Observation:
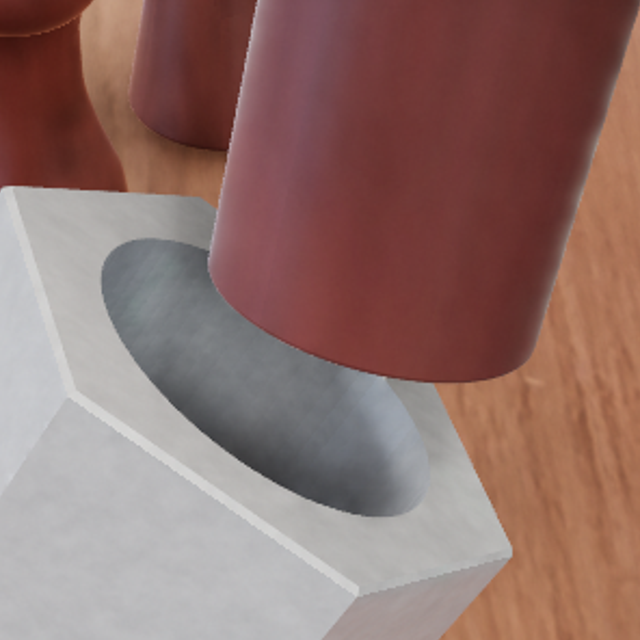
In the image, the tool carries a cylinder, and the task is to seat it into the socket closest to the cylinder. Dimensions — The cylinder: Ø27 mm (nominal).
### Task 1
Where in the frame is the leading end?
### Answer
(373, 302)

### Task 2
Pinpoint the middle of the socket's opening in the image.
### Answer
(272, 375)

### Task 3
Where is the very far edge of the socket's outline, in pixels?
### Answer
(319, 315)

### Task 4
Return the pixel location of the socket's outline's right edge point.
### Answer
(426, 495)

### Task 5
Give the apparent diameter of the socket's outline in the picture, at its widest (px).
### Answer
398 px

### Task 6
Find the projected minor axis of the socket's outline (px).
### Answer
163 px

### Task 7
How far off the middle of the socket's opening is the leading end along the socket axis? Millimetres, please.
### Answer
11 mm

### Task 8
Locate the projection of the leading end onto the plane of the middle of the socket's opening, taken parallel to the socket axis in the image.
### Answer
(294, 406)

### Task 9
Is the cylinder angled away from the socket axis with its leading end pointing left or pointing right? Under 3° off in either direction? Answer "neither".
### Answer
right

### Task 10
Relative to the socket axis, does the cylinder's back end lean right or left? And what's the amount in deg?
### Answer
left, 22°

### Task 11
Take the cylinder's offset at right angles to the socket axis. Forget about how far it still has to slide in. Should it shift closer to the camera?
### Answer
No

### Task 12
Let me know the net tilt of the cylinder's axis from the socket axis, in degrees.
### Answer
22°
